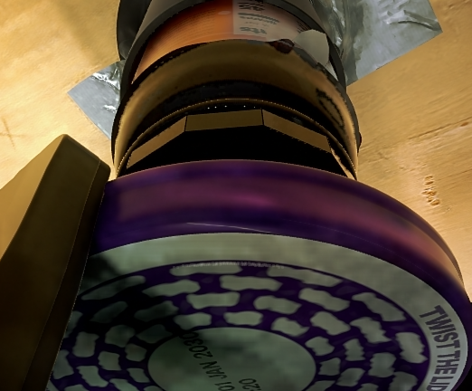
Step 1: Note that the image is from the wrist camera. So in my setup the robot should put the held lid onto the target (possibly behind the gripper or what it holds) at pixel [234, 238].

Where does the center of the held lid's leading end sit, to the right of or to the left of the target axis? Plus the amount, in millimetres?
0.8 mm left
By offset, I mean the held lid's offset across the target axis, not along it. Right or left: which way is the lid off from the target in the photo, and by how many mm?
Left, 0.8 mm
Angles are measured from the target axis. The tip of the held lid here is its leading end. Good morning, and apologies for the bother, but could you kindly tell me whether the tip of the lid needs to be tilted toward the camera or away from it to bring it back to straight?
Away
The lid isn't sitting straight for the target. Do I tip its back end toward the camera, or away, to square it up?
Toward
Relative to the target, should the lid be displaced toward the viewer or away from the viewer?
Away from the viewer
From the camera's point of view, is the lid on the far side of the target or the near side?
The near side
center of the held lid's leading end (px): [231, 326]
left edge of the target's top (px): [108, 238]
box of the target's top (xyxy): [107, 125, 364, 318]
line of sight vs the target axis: 42°
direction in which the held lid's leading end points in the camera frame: [0.03, -0.68, 0.73]
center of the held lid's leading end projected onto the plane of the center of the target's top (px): [230, 189]
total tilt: 6°
